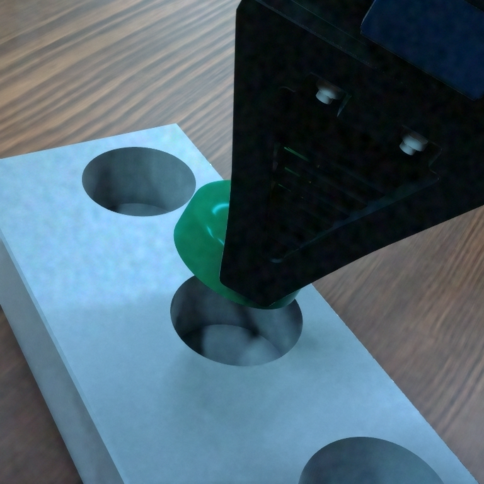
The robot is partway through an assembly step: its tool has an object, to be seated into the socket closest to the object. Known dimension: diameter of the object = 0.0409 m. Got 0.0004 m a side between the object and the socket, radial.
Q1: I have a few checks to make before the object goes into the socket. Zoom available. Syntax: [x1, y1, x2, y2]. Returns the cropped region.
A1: [90, 170, 350, 430]
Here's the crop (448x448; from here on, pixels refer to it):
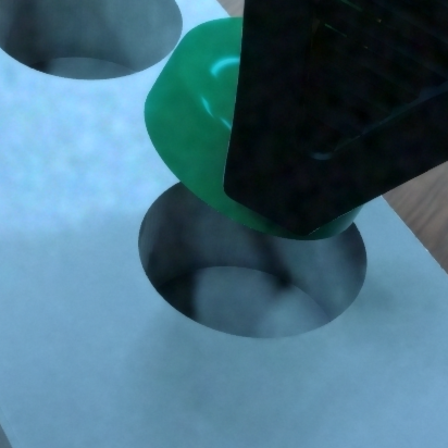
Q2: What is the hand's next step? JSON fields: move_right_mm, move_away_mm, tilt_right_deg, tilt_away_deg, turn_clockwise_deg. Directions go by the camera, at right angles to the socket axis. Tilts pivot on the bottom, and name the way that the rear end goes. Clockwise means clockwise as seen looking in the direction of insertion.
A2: {"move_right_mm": 2.9, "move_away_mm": 0.1, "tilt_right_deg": -19, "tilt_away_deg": -8, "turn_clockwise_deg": 0}
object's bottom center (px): [253, 153]
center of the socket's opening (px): [253, 247]
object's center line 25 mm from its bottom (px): [323, 42]
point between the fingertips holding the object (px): [303, 132]
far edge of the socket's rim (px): [266, 170]
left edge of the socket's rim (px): [140, 227]
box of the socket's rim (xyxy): [138, 168, 366, 338]
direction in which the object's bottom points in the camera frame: [-0.46, 0.72, 0.52]
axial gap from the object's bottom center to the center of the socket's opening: 23.0 mm
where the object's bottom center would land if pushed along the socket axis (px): [237, 245]
